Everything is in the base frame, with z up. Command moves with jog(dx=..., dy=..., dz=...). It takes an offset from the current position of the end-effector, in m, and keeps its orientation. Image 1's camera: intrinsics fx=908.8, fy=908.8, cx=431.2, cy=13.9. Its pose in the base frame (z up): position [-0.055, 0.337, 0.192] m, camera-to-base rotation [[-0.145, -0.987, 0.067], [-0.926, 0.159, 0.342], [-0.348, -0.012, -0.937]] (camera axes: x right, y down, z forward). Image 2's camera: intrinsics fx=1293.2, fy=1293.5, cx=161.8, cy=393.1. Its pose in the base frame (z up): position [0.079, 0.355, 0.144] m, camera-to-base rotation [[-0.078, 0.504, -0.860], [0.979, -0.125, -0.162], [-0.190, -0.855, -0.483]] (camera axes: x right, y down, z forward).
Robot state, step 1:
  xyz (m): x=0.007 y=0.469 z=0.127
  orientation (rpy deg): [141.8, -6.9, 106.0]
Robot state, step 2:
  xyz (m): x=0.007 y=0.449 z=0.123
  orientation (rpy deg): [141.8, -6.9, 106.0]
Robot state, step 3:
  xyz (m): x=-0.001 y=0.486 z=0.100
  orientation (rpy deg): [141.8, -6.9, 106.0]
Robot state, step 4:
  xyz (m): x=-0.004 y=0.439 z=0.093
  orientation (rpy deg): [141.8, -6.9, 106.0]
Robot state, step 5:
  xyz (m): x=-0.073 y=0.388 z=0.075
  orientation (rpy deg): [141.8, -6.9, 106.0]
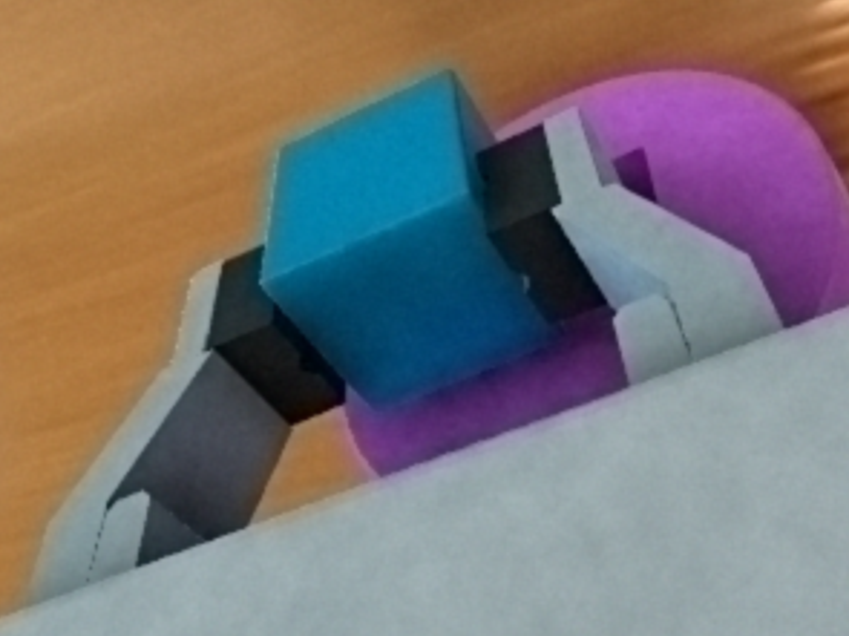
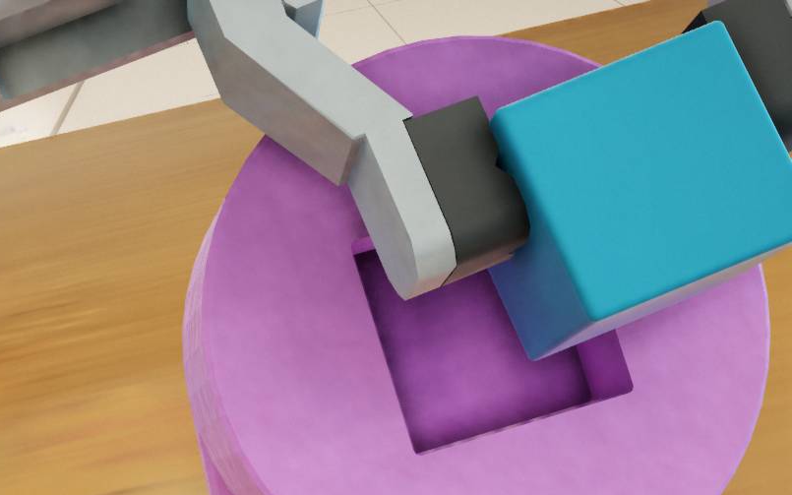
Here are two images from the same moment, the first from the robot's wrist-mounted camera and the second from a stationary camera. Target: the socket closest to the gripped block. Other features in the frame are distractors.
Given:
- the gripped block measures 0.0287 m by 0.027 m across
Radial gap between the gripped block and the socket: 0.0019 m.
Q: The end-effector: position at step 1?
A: x=0.007 y=0.469 z=0.127

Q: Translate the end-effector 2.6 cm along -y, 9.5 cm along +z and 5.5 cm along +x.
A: jog(dx=0.055, dy=-0.026, dz=0.095)

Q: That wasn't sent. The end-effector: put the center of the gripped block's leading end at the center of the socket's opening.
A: jog(dx=0.004, dy=-0.013, dz=-0.009)
